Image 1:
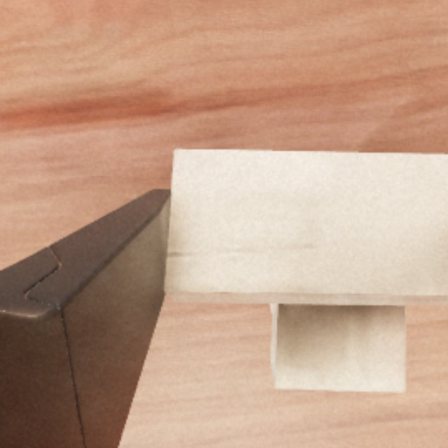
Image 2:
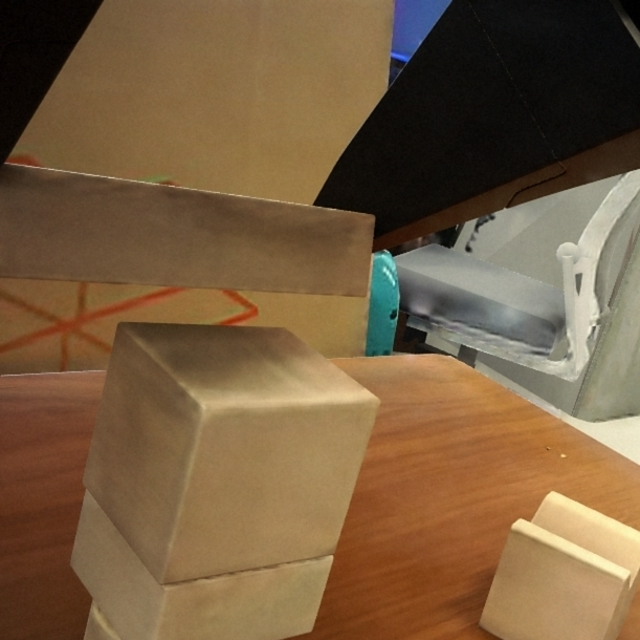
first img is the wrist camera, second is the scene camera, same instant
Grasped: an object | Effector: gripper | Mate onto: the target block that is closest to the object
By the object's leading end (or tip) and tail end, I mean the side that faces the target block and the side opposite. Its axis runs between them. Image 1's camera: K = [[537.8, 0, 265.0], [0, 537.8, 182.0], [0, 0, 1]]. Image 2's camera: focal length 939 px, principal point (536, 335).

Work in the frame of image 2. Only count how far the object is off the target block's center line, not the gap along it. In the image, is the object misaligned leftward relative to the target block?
Yes
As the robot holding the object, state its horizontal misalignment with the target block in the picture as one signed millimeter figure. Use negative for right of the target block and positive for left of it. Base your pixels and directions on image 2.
+15.9 mm
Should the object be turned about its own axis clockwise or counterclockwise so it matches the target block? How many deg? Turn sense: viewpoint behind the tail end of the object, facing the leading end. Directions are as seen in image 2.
0°
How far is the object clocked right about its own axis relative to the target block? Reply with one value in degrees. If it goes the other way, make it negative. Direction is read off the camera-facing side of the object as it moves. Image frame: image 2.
0
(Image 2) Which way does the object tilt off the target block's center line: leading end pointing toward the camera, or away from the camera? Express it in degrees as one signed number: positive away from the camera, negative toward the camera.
-11
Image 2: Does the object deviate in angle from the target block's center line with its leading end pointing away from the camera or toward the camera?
toward
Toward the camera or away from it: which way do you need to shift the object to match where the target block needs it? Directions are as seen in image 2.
Toward
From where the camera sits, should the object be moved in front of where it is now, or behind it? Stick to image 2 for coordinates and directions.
in front
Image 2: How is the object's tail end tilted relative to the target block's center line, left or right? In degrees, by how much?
7° left
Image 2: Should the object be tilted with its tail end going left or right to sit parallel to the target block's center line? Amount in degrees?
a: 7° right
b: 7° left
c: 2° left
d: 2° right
a
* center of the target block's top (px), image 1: (341, 325)
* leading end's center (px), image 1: (315, 237)
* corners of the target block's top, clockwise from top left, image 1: (275, 257), (406, 260), (408, 394), (273, 392)
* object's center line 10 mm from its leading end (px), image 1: (320, 225)
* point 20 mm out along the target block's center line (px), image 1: (358, 340)
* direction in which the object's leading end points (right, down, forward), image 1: [-0.02, 0.34, 0.94]
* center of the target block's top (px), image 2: (250, 360)
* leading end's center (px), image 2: (159, 276)
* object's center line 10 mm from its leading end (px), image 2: (166, 213)
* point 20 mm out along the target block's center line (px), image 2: (282, 236)
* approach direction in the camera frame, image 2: [-0.31, 0.92, 0.24]
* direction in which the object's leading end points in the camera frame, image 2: [-0.14, 0.98, 0.11]
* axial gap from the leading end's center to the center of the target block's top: 5.8 mm
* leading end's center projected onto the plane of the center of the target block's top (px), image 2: (152, 310)
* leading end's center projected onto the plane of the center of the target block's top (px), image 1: (312, 238)
